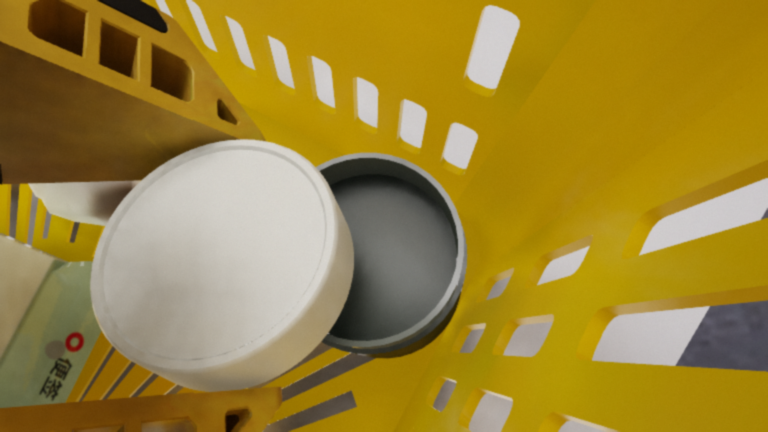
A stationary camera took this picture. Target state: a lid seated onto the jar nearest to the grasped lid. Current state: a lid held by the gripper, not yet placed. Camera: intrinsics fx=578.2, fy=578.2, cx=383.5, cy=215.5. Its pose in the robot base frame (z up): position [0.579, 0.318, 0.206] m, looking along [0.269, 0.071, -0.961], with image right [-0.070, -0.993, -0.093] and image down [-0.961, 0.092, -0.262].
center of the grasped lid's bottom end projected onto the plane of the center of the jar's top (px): (251, 278)

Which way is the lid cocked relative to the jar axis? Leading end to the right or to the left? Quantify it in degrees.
5 degrees right

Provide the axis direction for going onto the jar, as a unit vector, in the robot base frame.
[0.00, 0.00, -1.00]

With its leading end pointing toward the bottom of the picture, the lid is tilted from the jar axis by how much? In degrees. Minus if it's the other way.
15

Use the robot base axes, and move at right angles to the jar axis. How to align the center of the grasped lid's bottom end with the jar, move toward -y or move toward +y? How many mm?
28.2 mm -y
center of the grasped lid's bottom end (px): (238, 271)

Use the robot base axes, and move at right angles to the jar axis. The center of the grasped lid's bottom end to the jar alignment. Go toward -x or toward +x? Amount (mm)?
5.7 mm +x
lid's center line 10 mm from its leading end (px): (220, 252)

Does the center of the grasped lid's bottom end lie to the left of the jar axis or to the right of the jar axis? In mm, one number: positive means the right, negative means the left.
-27.7

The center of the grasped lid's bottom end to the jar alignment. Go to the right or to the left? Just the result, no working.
right

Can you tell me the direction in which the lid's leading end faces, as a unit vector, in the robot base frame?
[-0.26, -0.07, -0.96]
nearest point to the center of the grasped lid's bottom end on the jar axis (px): (358, 237)
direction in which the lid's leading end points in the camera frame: [0.17, 0.49, 0.85]

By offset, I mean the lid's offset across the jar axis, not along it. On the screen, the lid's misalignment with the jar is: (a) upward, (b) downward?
(b) downward

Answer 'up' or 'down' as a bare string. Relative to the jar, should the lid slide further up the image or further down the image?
up
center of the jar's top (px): (363, 245)
